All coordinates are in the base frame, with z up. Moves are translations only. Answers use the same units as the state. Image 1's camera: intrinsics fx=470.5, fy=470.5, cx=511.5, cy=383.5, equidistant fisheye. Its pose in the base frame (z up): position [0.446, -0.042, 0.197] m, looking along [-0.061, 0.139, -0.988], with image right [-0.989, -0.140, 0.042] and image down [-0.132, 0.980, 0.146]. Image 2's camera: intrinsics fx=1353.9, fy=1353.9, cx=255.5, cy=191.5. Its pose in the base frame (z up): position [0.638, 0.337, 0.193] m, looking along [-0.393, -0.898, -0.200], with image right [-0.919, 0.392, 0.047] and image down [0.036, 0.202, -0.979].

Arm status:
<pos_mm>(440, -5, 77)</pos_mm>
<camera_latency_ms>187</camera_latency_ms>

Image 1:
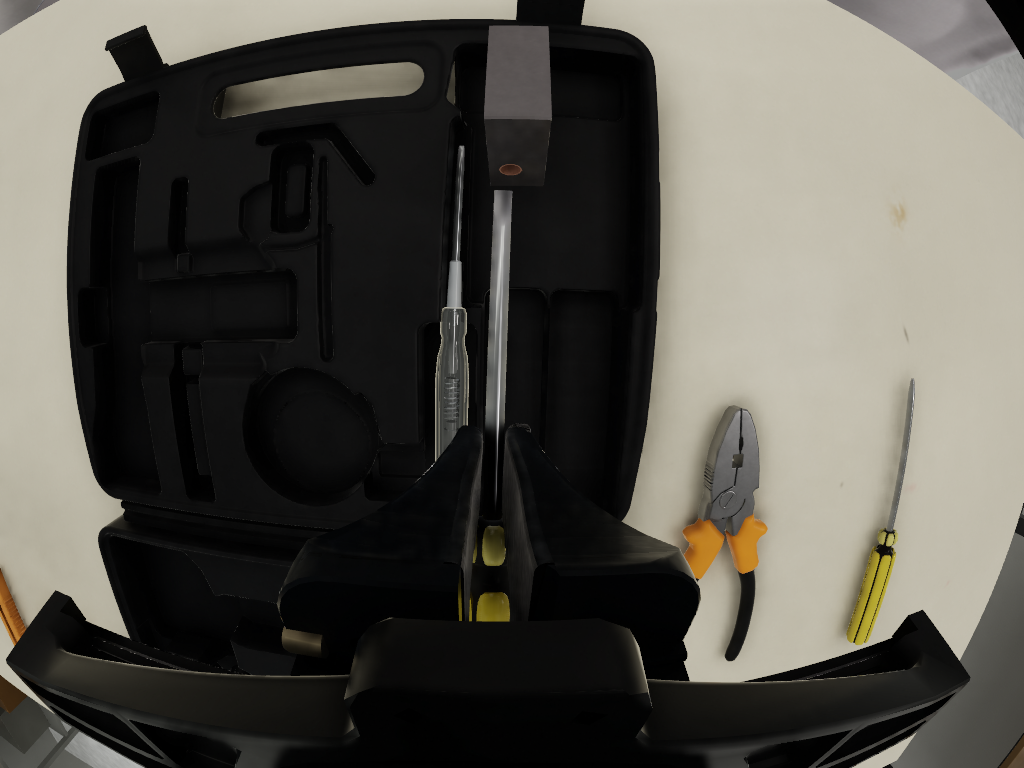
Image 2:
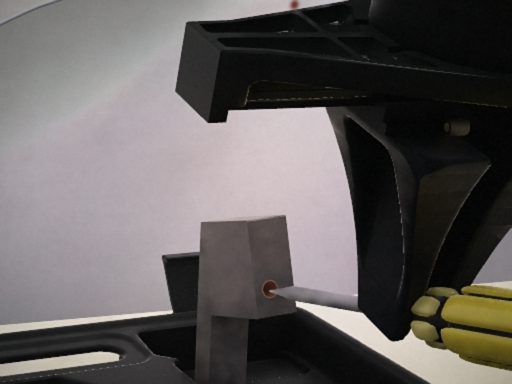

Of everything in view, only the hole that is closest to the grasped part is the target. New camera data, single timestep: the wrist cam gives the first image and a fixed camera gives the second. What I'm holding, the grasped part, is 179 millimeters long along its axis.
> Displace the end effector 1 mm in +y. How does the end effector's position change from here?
(0, 1, 0)
